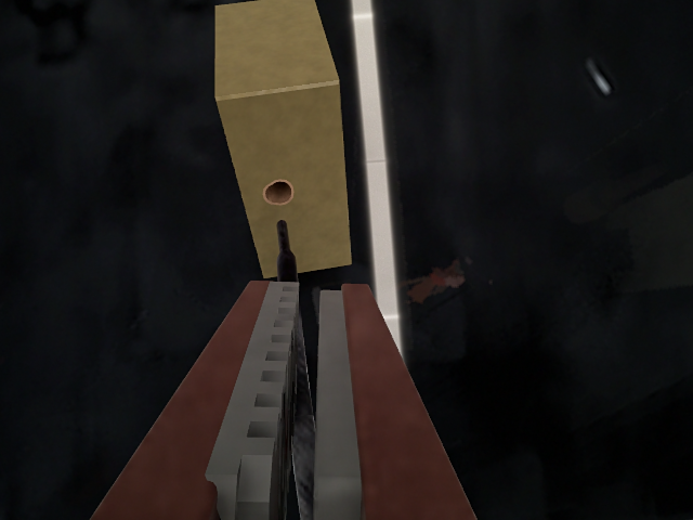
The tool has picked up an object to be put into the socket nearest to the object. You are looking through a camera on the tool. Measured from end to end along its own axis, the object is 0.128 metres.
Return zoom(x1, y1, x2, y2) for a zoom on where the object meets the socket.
zoom(190, 140, 340, 290)
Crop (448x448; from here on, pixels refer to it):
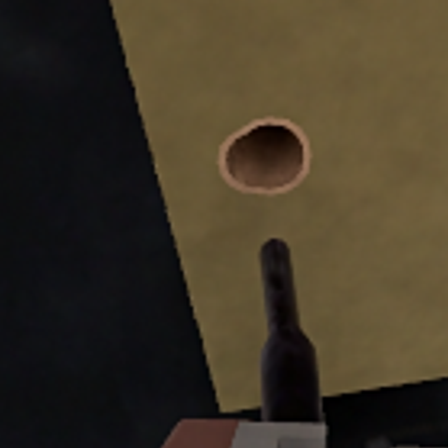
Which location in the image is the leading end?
(274, 252)
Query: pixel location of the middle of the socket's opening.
(266, 157)
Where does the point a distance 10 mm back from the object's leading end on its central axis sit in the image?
(288, 359)
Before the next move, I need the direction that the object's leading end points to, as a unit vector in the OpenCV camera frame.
[-0.18, -0.71, 0.69]
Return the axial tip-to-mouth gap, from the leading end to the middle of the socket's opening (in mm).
3 mm
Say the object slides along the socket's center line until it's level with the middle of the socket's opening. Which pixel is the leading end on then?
(271, 227)
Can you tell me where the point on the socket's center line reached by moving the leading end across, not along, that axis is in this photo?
(269, 182)
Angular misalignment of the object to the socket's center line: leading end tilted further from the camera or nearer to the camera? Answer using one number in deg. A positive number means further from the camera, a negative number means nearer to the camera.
2
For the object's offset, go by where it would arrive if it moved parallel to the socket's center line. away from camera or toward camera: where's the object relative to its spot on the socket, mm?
away from camera, 6 mm
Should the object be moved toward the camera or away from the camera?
toward the camera
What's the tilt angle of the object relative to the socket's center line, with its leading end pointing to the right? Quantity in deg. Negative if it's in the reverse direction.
-1
